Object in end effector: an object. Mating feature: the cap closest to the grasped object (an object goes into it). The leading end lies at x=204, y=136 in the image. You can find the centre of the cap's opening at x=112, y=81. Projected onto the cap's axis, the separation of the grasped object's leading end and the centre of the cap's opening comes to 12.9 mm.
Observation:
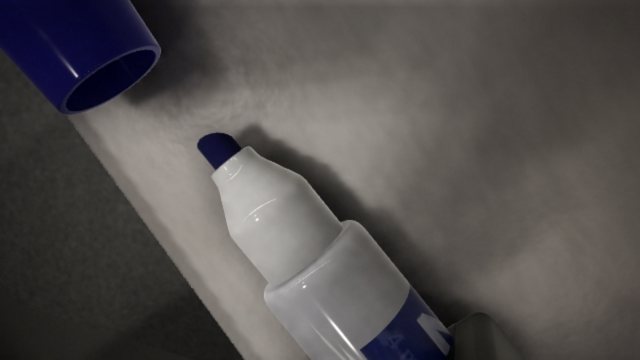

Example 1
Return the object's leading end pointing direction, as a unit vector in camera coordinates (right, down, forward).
[-0.63, -0.78, -0.06]

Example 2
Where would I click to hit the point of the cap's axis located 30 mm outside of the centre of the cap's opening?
x=249, y=257

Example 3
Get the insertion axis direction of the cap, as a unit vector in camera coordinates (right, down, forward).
[-0.59, -0.80, -0.10]

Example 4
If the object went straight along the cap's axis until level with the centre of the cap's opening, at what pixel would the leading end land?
x=145, y=58

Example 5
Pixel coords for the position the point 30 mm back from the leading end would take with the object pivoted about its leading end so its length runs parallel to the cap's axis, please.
x=333, y=306

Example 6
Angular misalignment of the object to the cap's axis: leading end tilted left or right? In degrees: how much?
left, 2°

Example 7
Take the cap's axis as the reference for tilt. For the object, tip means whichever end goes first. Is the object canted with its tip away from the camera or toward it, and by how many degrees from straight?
Tip away from the camera, 3°

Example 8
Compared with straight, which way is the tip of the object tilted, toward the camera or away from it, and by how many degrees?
Away from the camera, 3°

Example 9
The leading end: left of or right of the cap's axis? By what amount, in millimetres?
right, 5.2 mm

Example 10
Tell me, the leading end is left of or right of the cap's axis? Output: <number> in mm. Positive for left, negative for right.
-5.2
